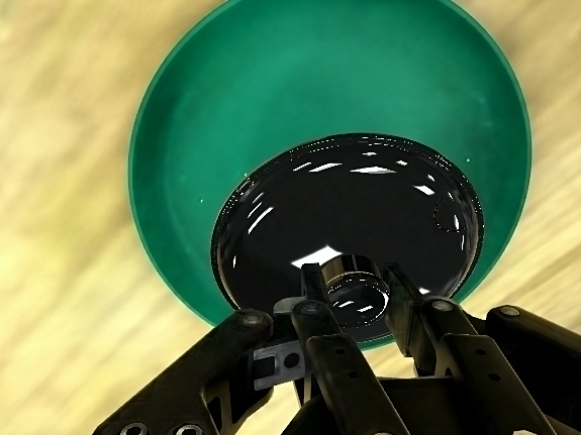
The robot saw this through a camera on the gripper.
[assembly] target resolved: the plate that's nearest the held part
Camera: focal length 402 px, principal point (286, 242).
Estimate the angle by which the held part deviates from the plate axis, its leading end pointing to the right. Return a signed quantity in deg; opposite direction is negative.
4

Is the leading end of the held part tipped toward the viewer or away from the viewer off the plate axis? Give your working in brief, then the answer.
Leading end at (345, 259)
20 mm back along its center line: (352, 291)
If it were straight, that would be at (353, 283)
The difference has a component of 7.5 px away from the viewer
At about 2.0 px/mm, that's 7.5 / 2.0 = 3.8 mm
Its rear end leans asin(3.8 / 20) = 11° that way, so its leading end points toward the viewer
Answer: toward

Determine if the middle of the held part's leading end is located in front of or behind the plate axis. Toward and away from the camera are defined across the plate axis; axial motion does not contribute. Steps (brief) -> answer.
Leading end at (345, 259), plate at (331, 206)
Gap along the axis ≈ 15.9 mm
Pushed straight in, it lands at (340, 243)
Its miss has a component of 38.5 px away from the viewer
Scale that way ≈ 1.88 px/mm
Offset = 38.5 / 1.88 = 20.5 mm
Answer: behind
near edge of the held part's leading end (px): (302, 142)
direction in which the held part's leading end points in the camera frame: [-0.03, -0.62, 0.78]
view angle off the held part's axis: 42 degrees
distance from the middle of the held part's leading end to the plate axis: 20.5 mm
